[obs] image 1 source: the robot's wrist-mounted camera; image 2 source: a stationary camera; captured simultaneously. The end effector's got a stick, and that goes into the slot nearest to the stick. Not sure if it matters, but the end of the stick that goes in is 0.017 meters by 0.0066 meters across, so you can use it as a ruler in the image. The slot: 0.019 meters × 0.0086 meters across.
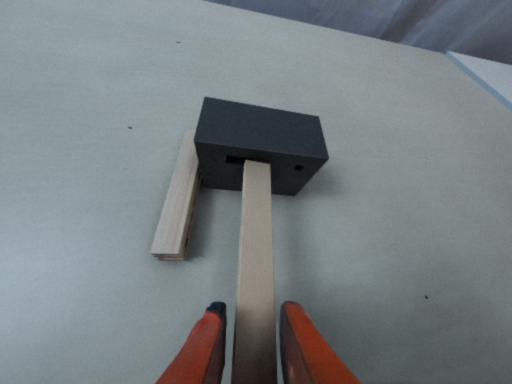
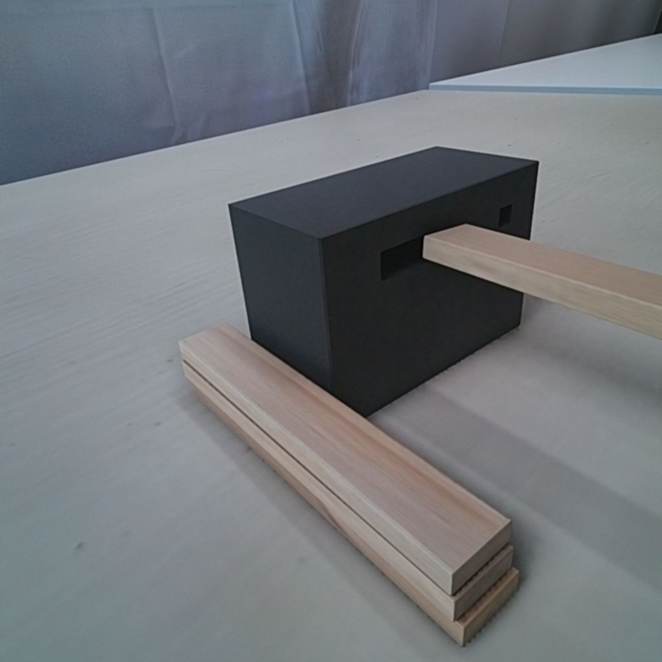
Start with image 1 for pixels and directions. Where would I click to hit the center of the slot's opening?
(239, 160)
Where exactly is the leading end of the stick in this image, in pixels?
(257, 164)
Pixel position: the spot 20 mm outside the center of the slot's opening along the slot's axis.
(237, 186)
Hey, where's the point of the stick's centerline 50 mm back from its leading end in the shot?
(256, 240)
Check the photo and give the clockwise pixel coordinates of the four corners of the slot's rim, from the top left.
(225, 155), (254, 158), (252, 166), (225, 163)
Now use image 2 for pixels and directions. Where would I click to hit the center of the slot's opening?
(406, 256)
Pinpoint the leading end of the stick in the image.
(444, 240)
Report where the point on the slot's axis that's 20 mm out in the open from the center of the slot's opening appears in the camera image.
(467, 278)
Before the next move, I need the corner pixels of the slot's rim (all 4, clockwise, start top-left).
(380, 252), (431, 231), (430, 261), (381, 283)
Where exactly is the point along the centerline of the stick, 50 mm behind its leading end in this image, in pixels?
(631, 296)
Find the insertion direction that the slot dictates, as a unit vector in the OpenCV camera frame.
[-0.63, -0.35, 0.70]
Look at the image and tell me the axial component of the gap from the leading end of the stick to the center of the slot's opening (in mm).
2.6 mm
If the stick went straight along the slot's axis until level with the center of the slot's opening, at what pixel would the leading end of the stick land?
(437, 238)
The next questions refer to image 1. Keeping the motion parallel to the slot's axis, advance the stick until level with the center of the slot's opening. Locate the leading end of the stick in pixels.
(257, 161)
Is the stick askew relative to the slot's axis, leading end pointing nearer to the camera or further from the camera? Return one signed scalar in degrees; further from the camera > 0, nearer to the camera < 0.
0
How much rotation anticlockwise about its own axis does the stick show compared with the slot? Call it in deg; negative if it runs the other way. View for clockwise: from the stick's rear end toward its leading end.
-4
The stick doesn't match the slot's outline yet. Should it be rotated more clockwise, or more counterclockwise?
It should be rotated more counterclockwise.
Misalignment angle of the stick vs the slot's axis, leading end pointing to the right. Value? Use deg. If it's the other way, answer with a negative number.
0
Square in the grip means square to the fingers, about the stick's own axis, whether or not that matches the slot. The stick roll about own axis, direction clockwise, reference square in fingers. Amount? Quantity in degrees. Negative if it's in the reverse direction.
+11
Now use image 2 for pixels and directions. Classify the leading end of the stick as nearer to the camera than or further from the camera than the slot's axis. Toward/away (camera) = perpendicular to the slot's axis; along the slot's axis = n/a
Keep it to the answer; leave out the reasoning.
further
